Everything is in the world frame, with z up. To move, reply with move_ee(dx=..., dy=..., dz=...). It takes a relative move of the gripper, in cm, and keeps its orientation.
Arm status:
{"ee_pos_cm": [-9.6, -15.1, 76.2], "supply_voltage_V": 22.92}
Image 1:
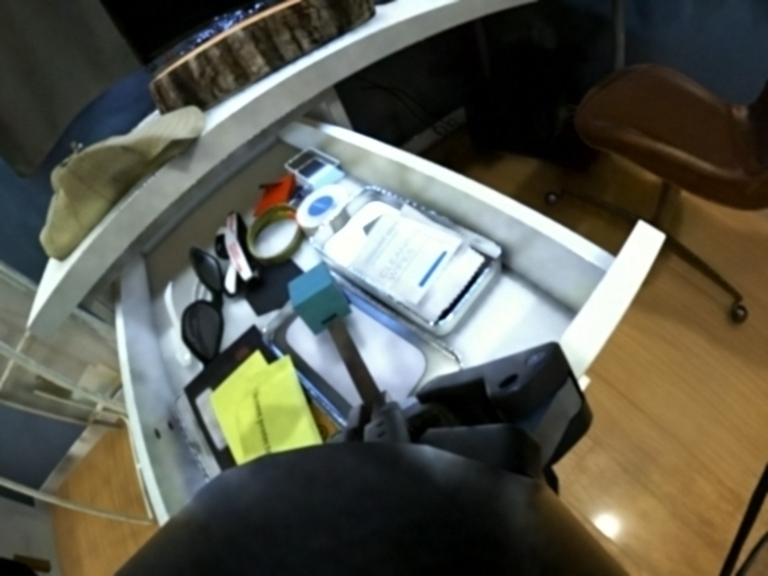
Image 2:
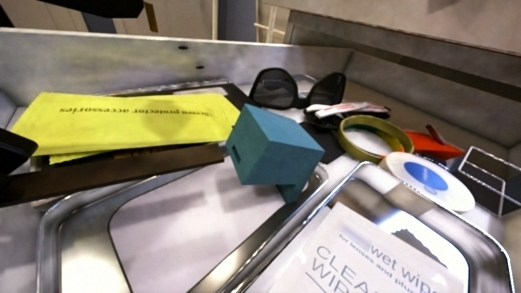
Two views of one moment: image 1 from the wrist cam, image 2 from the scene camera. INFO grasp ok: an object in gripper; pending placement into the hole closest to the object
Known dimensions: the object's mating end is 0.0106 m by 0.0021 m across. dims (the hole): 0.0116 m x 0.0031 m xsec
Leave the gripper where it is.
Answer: move_ee(dx=0.0, dy=0.0, dz=0.0)
